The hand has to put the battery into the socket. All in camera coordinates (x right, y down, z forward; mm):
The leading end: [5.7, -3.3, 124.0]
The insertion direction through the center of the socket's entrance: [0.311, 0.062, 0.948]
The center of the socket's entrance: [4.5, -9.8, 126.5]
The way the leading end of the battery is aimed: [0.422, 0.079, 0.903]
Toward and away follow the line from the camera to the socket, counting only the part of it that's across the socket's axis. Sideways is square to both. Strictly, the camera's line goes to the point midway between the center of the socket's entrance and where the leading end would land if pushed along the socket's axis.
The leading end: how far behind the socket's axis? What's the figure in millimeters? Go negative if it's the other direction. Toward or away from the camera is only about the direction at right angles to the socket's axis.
-4
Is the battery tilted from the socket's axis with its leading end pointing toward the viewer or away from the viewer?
toward
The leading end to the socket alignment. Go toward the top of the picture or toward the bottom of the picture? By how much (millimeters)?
5 mm up
